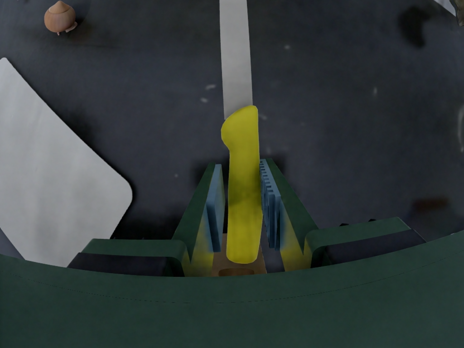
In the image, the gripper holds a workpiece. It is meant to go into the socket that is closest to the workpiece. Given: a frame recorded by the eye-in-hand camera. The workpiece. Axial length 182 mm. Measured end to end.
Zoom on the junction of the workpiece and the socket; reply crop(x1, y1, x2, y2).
crop(140, 130, 340, 330)
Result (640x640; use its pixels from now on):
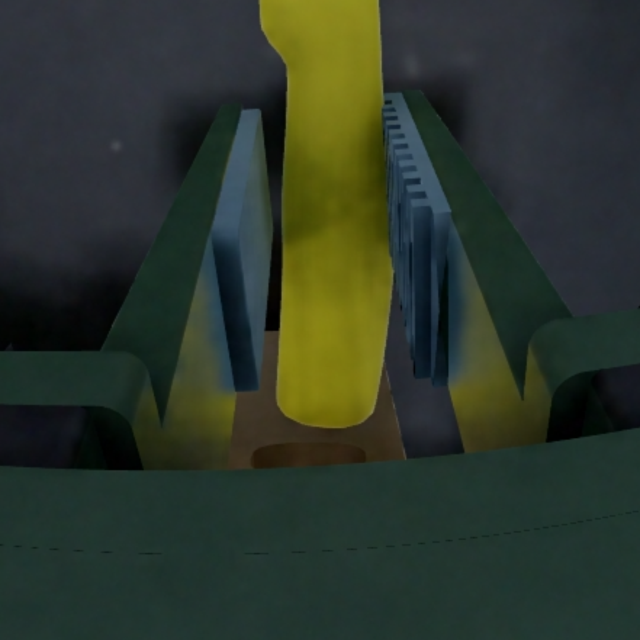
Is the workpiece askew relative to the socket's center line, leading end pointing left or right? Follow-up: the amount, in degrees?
1° left
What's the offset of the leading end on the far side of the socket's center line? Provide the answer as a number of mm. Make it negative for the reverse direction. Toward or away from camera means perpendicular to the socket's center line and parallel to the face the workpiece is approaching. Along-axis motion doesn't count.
0.5
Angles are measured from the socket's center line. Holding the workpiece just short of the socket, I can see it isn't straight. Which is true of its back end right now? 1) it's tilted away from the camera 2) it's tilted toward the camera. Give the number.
2
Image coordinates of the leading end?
[329, 421]
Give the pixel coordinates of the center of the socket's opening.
[308, 459]
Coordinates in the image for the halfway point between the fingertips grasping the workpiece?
[326, 166]
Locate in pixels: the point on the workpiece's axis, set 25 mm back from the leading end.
[331, 317]
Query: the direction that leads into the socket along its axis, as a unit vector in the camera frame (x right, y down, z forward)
[0.02, 0.99, 0.11]
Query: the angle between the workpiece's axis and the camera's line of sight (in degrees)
49
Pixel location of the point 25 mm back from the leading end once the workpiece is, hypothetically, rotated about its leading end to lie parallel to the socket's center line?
[328, 303]
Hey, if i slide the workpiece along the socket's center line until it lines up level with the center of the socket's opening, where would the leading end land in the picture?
[330, 458]
